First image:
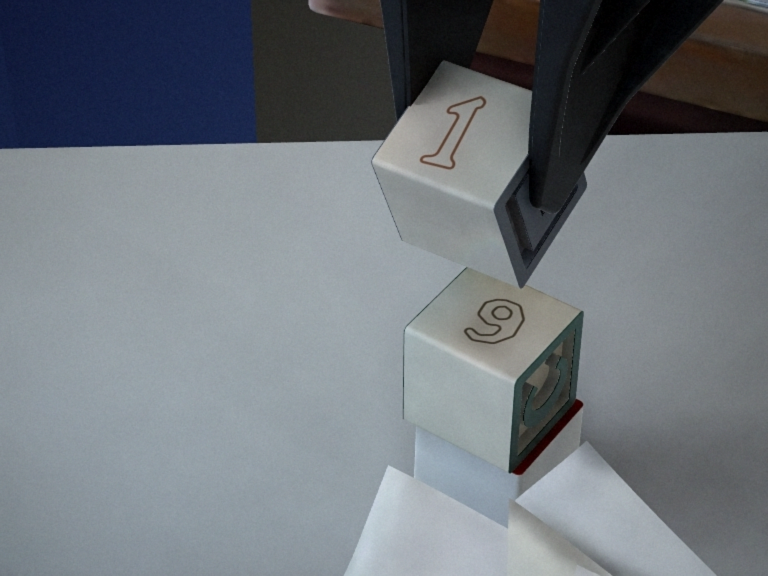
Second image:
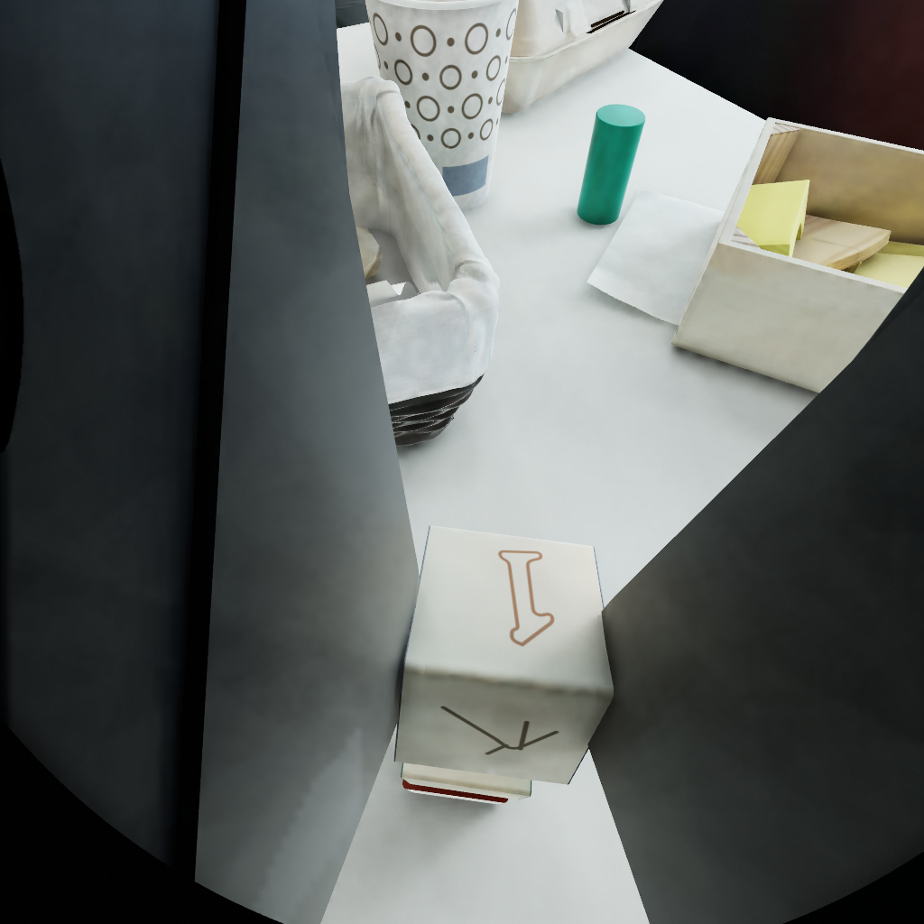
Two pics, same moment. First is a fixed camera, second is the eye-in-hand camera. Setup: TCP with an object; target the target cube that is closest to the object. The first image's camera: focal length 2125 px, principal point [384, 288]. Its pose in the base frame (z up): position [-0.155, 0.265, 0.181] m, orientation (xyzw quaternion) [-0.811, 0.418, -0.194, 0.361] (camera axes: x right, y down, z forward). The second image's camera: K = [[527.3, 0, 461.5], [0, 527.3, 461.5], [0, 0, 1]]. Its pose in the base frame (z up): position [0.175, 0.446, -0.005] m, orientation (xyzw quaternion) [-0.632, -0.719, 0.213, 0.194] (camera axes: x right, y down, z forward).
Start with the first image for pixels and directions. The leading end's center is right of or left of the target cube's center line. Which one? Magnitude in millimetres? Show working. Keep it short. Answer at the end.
Leading end at [495, 214], target cube at [494, 318]
Gap along the axis ≈ 29.9 mm
Pushed straight on, it lands at [489, 315]
Its miss has a component of 5.6 px left
Scale that way ≈ 4.38 px/mm
Offset = 5.6 / 4.38 = 1.3 mm
Answer: Left, 1.3 mm
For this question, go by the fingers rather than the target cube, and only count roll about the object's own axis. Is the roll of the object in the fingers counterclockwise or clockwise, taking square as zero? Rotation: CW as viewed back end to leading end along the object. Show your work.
Across its leading end, its midline runs from [436, 192] to [555, 238]
Square in the fingers, that would run from [437, 190] to [554, 239]
So it's rolled about 2° counterclockwise
Answer: Counterclockwise
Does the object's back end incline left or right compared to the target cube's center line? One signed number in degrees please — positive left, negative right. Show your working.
Leading end at [495, 214]
30 mm back along its center line: [470, 133]
If it were straight, that would be at [502, 104]
The difference has a component of 29.7 px left
At about 4.78 px/mm, that's 29.7 / 4.78 = 6.2 mm
Its back end leans asin(6.2 / 30) = 12° that way, so its leading end points right
Answer: 12
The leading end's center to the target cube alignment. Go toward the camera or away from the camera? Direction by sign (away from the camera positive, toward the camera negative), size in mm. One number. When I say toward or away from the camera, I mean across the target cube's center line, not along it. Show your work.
Leading end at [495, 214], target cube at [494, 318]
Gap along the axis ≈ 29.9 mm
Pushed straight on, it lands at [489, 315]
Its miss has a component of 2.8 px away from the camera
Scale that way ≈ 2.94 px/mm
Offset = 2.8 / 2.94 = 1.0 mm
Answer: -1.0
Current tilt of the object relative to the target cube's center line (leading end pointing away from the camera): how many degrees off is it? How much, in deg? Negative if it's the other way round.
16
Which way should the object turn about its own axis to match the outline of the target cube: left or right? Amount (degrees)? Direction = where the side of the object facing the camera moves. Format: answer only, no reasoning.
Left, 1°
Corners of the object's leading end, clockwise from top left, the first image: [470, 142], [588, 186], [521, 291], [402, 243]
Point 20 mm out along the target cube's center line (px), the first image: [498, 252]
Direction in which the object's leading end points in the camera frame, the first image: [0.22, 0.53, 0.82]
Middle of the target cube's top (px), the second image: [472, 716]
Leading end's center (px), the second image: [484, 695]
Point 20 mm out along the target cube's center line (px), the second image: [474, 701]
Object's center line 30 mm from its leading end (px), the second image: [505, 596]
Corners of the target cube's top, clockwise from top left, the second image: [420, 645], [538, 661], [532, 797], [399, 777]
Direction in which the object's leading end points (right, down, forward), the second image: [-0.09, 0.80, 0.60]
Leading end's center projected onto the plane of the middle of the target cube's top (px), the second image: [478, 717]
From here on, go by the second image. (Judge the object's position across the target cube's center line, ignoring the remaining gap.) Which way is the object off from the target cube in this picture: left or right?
right
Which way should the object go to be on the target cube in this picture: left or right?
left
